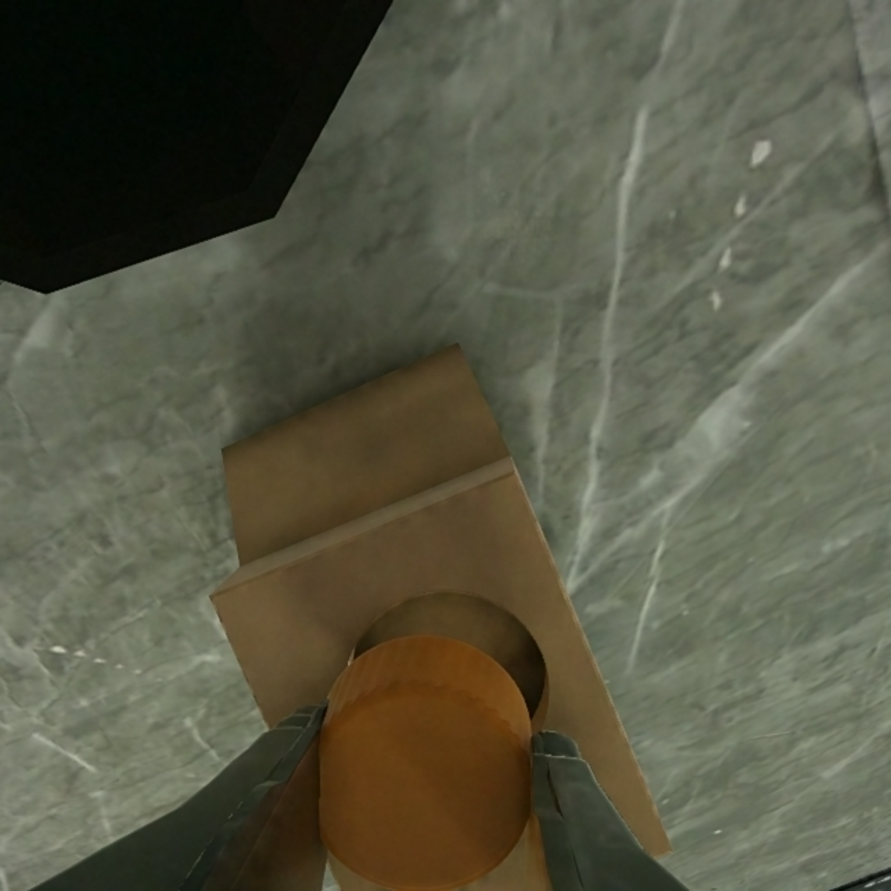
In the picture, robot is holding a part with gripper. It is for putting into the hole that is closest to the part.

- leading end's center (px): [425, 735]
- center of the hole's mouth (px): [446, 690]
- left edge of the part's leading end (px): [321, 722]
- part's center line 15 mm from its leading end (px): [418, 791]
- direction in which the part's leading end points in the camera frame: [0.04, -0.18, 0.98]
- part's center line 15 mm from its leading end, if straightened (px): [419, 781]
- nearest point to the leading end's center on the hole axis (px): [444, 716]
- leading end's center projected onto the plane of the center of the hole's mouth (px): [429, 708]
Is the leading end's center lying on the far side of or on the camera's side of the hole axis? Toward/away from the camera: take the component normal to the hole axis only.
far side
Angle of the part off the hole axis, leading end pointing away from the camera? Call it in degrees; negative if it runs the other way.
-5
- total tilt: 5°
